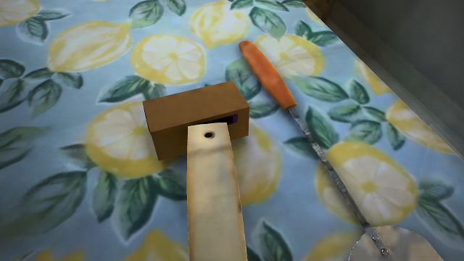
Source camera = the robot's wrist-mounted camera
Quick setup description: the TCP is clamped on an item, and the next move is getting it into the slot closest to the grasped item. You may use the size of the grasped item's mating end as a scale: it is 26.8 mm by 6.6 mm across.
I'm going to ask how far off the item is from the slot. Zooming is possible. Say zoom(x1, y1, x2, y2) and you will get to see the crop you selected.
zoom(150, 60, 300, 210)
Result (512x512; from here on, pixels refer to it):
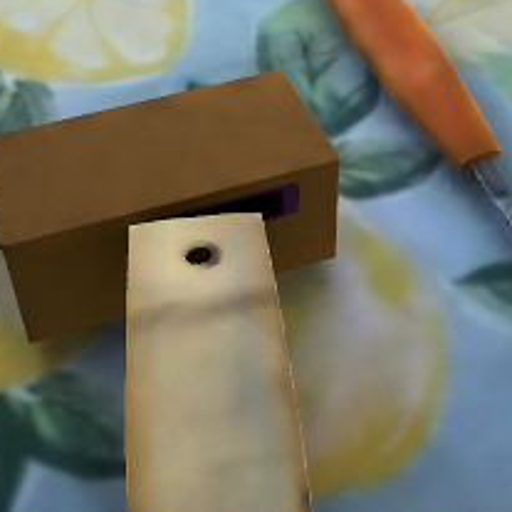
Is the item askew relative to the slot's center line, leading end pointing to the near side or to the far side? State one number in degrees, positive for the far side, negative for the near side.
10
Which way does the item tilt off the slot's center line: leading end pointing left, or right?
right
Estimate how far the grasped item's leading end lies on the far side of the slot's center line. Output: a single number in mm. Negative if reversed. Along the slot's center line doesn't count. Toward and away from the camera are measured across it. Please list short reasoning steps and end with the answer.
Leading end at (193, 227), slot at (220, 218)
Gap along the axis ≈ 4.2 mm
Pushed straight in, it lands at (187, 213)
Its miss has a component of 18.8 px to the near side
Scale that way ≈ 3.51 px/mm
Offset = 18.8 / 3.51 = 5.4 mm
Final answer: -5.4
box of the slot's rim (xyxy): [154, 189, 283, 245]
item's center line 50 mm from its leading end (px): (212, 414)
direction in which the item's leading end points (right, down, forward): [-0.12, -0.60, 0.79]
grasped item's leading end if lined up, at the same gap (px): (227, 232)
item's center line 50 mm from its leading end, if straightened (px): (285, 422)
